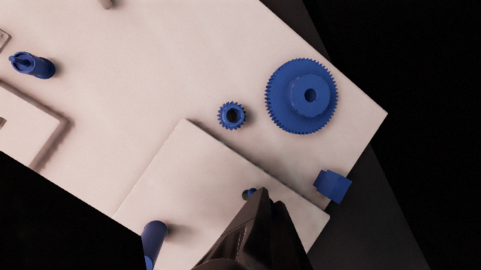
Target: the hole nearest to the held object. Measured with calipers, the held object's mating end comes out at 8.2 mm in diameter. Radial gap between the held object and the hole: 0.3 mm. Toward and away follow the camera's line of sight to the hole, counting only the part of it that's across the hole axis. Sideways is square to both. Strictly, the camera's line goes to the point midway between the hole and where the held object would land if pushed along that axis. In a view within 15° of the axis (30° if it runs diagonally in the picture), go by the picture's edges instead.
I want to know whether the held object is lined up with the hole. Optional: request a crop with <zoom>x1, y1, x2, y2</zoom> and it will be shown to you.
<zoom>190, 140, 290, 240</zoom>
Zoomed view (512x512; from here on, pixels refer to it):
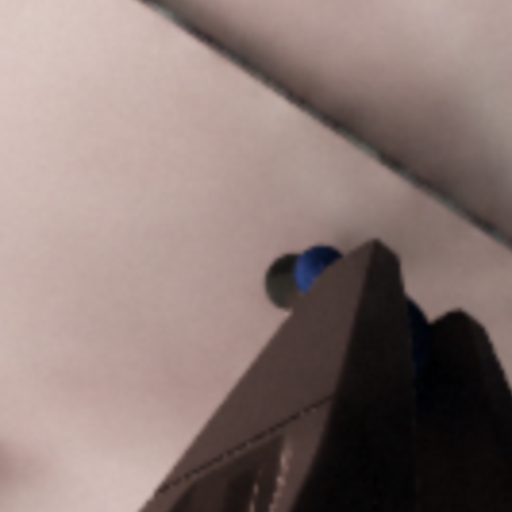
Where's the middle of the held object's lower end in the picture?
[318, 269]
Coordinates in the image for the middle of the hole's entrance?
[294, 282]
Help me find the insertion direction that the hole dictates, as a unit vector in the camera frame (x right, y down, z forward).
[-0.17, -0.08, 0.98]
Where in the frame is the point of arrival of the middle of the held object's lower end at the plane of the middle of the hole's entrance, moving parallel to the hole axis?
[316, 265]
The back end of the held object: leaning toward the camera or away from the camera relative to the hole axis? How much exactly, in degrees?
Can't tell exactly from this view: somewhere between 26.0 deg toward and 12.0 deg away. A closer look or another angle would help.
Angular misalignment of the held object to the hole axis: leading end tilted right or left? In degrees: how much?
Unclear from this view: somewhere between 32.0 deg left and 7.0 deg right. A closer look or another angle would help.
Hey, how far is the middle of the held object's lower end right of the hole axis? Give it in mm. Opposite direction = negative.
4.2
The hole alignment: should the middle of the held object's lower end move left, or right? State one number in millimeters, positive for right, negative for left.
-4.2
